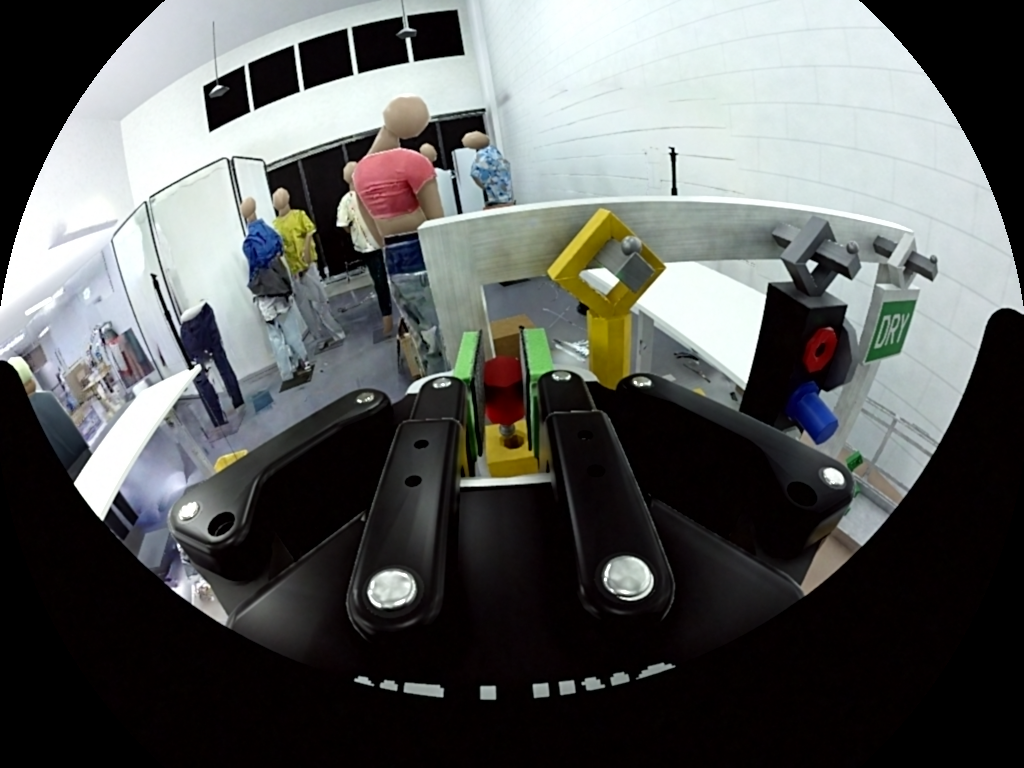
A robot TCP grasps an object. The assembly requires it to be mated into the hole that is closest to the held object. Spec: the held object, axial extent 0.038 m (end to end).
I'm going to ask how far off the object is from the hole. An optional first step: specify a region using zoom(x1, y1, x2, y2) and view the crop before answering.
zoom(440, 360, 550, 470)
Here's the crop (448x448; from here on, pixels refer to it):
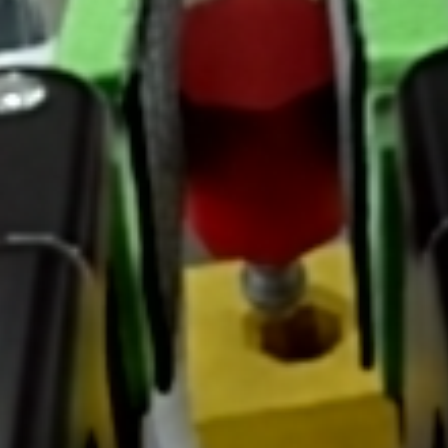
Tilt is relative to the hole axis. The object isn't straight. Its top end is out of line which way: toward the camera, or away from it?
toward
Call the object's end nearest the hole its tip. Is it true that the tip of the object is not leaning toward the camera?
Yes
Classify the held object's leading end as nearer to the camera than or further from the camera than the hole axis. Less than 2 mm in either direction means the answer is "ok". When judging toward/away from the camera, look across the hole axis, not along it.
ok
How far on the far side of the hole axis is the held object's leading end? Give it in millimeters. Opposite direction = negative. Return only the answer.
0
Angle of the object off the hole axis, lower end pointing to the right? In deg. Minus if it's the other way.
-4
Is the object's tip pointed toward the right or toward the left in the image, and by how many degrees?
Toward the left, 4°
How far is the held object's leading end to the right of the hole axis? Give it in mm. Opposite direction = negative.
-2
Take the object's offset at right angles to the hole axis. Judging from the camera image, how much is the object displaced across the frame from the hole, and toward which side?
2 mm toward the left
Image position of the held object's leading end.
(276, 308)
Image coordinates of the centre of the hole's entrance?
(298, 323)
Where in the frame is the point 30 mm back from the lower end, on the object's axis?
(258, 107)
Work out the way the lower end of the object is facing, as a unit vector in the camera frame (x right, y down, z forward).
[0.05, 0.71, 0.71]
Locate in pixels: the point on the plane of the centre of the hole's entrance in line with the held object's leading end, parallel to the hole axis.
(280, 327)
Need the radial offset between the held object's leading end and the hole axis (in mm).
2 mm
